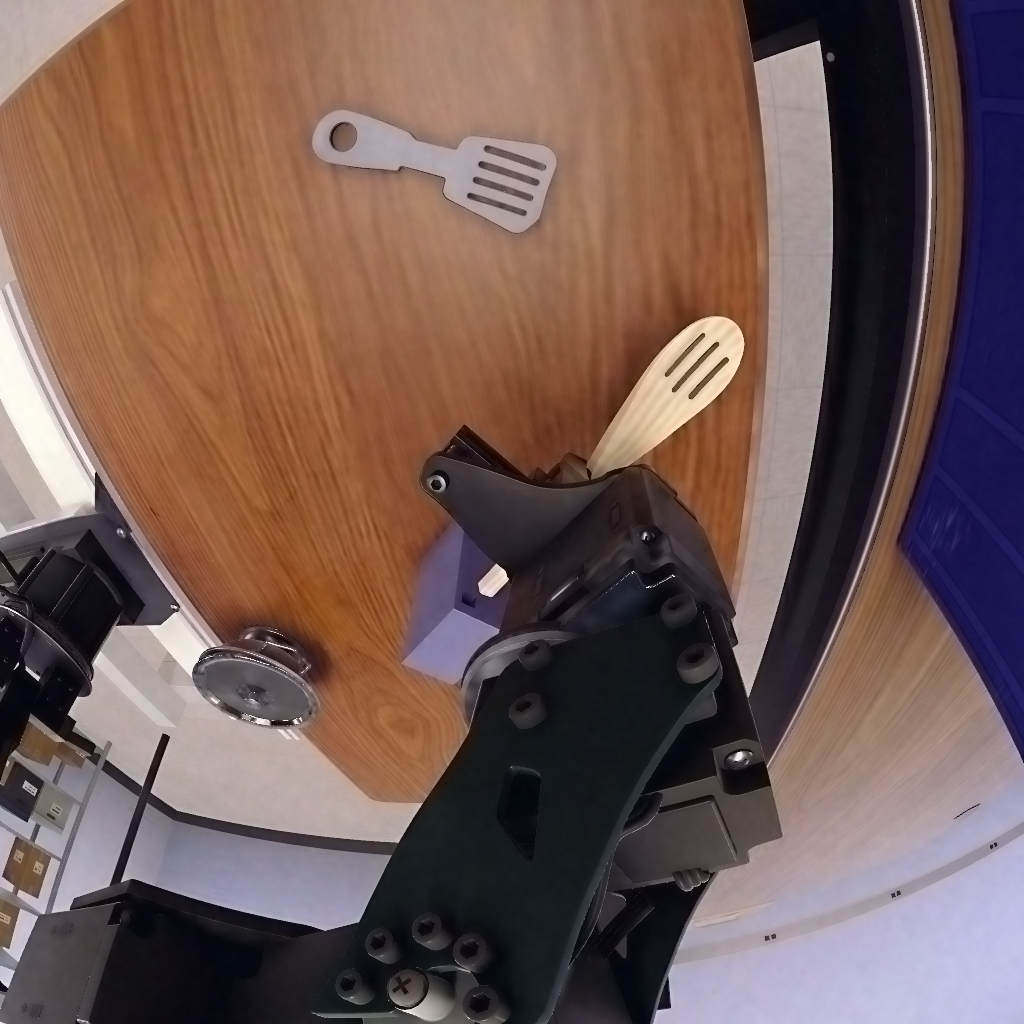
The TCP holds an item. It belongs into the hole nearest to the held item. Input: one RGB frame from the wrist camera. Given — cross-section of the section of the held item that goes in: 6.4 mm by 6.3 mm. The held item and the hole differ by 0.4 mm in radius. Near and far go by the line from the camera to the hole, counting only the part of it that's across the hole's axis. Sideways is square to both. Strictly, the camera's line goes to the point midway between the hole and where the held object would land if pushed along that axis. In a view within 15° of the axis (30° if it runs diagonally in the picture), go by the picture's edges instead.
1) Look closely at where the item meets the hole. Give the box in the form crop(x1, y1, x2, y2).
crop(430, 560, 530, 660)
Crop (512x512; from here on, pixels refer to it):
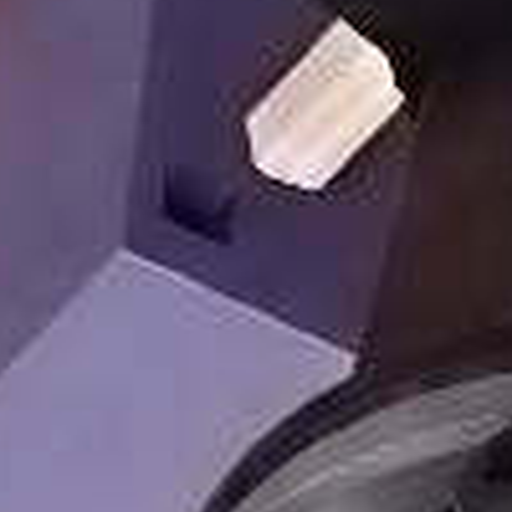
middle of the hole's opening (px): [199, 202]
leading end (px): [278, 157]
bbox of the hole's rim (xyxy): [160, 155, 236, 249]
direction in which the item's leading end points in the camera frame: [-0.61, 0.68, 0.41]
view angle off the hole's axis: 50°
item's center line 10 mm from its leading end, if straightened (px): [346, 87]
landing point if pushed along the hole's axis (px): [216, 220]
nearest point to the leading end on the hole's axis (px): [260, 138]
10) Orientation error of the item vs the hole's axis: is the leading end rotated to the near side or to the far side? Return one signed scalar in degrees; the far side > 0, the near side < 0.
-5
